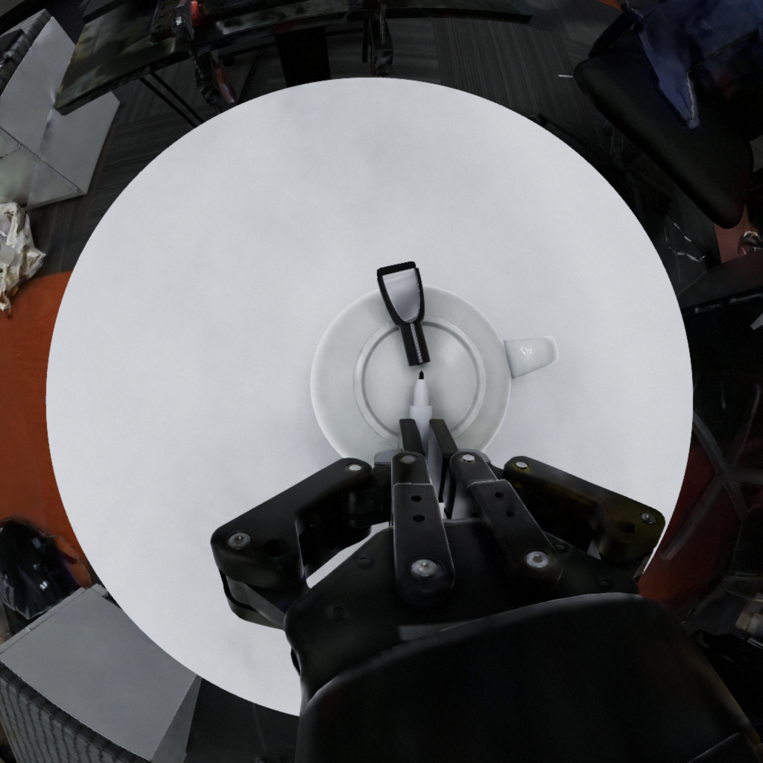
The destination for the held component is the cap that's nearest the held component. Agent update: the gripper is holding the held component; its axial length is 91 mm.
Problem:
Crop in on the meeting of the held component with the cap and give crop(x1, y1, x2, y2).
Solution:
crop(370, 340, 470, 440)
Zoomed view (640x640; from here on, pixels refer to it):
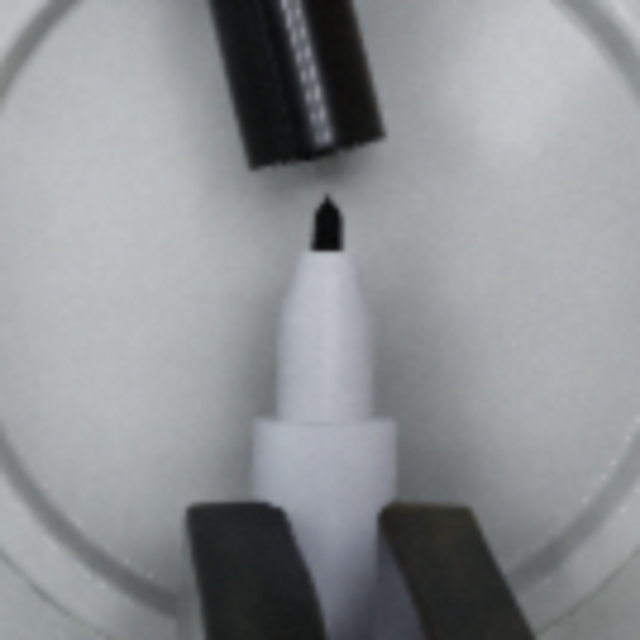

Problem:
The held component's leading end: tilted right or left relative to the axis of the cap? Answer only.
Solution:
right

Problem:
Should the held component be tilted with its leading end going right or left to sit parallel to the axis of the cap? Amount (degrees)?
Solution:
left, 14 degrees

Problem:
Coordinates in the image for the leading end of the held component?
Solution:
[328, 194]

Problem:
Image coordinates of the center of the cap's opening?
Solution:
[318, 156]

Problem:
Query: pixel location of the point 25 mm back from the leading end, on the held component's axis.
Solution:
[321, 545]

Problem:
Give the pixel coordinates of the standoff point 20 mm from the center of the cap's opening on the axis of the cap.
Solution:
[384, 431]

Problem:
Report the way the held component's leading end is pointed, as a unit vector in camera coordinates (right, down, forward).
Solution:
[0.01, -1.00, -0.01]

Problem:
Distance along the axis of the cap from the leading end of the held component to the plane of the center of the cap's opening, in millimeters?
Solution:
2.8 mm

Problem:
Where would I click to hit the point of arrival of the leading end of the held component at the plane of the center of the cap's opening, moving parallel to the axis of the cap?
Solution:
[318, 156]
